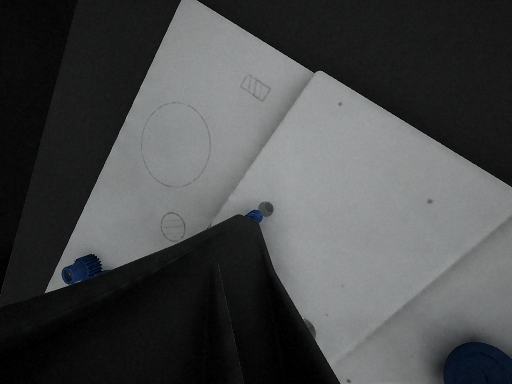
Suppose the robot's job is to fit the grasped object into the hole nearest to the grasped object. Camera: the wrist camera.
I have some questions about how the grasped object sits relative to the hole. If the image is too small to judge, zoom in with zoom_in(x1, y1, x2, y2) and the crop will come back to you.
zoom_in(190, 170, 290, 270)
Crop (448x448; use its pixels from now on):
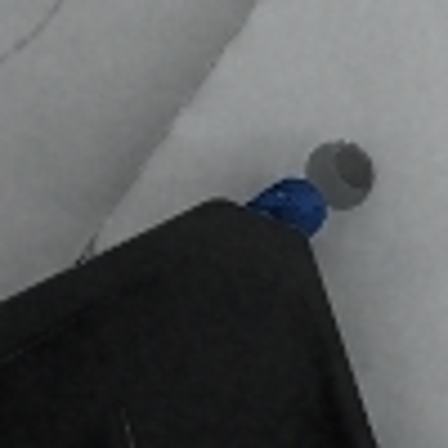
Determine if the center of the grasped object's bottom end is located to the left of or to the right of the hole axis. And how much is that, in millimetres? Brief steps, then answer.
Leading end at (297, 206), hole at (339, 175)
Gap along the axis ≈ 2.6 mm
Pushed straight in, it lands at (303, 202)
Its miss has a component of 36.0 px left
Scale that way ≈ 7.38 px/mm
Offset = 36.0 / 7.38 = 4.9 mm
Answer: 4.9 mm left
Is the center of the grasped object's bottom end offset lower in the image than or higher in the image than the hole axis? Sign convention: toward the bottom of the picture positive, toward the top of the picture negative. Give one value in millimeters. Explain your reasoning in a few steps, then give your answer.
Leading end at (297, 206), hole at (339, 175)
Gap along the axis ≈ 2.6 mm
Pushed straight in, it lands at (303, 202)
Its miss has a component of 29.4 px toward the bottom of the picture
Scale that way ≈ 7.57 px/mm
Offset = 29.4 / 7.57 = 3.9 mm
Answer: 3.9
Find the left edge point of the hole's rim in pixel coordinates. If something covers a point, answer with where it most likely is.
(305, 173)
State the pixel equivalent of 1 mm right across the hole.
7.5
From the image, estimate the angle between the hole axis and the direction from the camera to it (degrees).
18
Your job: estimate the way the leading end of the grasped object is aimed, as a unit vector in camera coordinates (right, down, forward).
[0.41, -0.22, 0.88]
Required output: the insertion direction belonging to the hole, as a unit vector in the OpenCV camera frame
[0.30, -0.08, 0.95]
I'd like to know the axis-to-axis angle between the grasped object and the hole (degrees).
11
